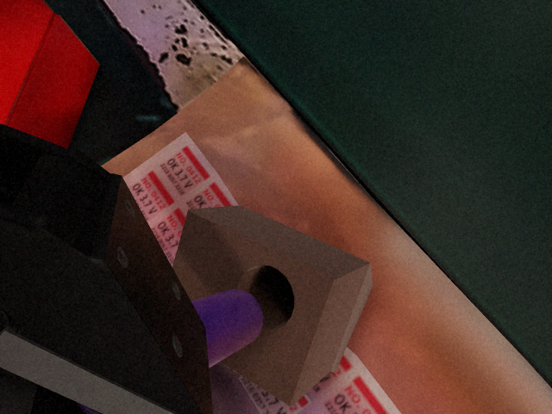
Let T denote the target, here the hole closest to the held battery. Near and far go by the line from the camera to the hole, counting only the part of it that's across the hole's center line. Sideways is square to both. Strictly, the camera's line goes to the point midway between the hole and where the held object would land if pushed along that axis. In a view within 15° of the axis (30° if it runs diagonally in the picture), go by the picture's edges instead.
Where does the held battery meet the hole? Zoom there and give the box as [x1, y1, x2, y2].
[150, 260, 300, 410]
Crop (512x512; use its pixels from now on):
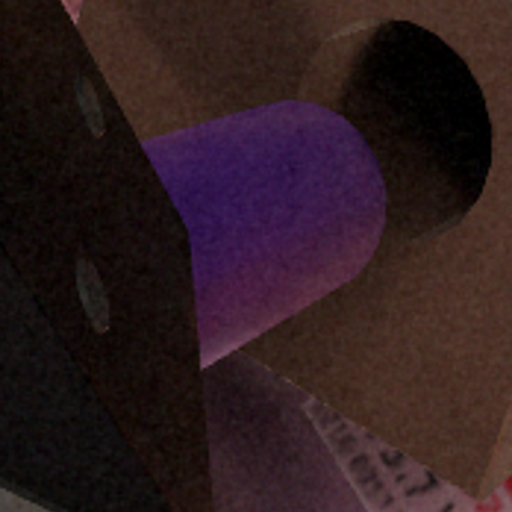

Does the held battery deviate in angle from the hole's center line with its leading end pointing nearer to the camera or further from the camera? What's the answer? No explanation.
further

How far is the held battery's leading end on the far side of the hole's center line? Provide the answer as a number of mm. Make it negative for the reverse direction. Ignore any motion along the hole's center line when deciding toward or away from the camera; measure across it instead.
6.5

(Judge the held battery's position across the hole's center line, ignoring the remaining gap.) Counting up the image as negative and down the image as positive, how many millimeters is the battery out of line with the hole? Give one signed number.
+2.2 mm

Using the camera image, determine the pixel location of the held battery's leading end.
[300, 195]

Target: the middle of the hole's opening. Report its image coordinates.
[390, 130]

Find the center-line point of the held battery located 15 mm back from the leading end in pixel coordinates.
[228, 227]

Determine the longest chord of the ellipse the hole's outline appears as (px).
228 px

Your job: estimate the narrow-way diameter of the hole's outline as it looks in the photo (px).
190 px

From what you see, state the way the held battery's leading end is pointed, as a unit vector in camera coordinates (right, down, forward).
[0.33, 0.04, 0.94]

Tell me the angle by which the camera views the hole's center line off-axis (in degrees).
32 degrees

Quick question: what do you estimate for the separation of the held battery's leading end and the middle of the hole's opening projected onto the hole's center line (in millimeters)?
8.7 mm

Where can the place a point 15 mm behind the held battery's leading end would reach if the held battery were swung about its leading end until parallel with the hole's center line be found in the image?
[205, 238]

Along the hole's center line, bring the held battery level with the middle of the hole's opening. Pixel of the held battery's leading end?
[347, 174]
